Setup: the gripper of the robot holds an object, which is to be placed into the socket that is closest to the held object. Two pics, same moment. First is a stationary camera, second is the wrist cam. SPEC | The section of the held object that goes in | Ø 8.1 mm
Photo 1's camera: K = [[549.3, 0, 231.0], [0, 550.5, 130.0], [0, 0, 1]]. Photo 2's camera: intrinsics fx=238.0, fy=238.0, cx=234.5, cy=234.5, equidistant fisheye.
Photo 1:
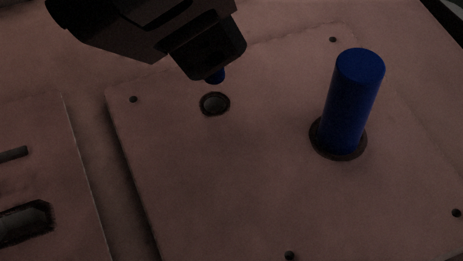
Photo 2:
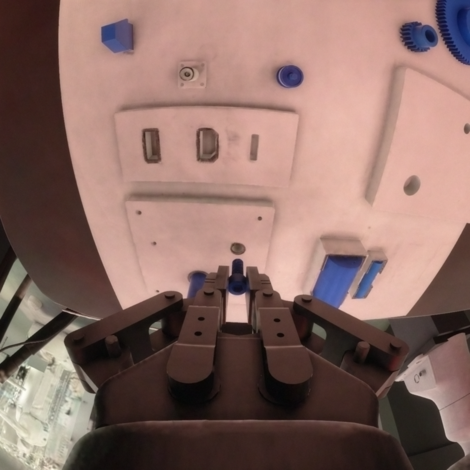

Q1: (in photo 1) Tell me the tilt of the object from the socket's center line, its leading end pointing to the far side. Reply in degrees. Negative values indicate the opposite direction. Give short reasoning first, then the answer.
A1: Leading end at [214, 77]
10 mm back along its center line: [211, 59]
If it were straight, that would be at [214, 58]
The difference has a component of 0.8 px to the near side
At about 2.09 px/mm, that's 0.8 / 2.09 = 0.4 mm
Its tail end leans asin(0.4 / 10) = 2° that way, so its leading end points to the far side
Answer: 2

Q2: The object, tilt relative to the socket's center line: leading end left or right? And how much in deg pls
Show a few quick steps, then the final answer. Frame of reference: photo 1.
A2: Leading end at [214, 77]
10 mm back along its center line: [211, 59]
If it were straight, that would be at [214, 58]
The difference has a component of 3.1 px left
At about 2.8 px/mm, that's 3.1 / 2.8 = 1.1 mm
Its tail end leans asin(1.1 / 10) = 6° that way, so its leading end points right
Answer: right, 6°

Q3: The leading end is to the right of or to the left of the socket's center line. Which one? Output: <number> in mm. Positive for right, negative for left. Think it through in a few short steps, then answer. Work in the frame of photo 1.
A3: Leading end at [214, 77], socket at [214, 104]
Gap along the axis ≈ 15.9 mm
Pushed straight in, it lands at [214, 103]
Its miss has a component of 0.1 px left
Scale that way ≈ 2.53 px/mm
Offset = 0.1 / 2.53 = 0.0 mm
Answer: 0.0
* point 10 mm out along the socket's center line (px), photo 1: [214, 88]
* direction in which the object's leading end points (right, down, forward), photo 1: [0.09, 0.54, 0.84]
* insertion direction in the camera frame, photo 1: [-0.02, 0.58, 0.82]
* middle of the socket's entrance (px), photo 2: [237, 248]
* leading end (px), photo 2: [237, 262]
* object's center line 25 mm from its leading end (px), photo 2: [237, 285]
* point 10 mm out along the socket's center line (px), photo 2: [237, 257]
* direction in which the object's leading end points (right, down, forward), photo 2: [0.02, -0.49, 0.87]
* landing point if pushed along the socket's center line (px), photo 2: [238, 248]
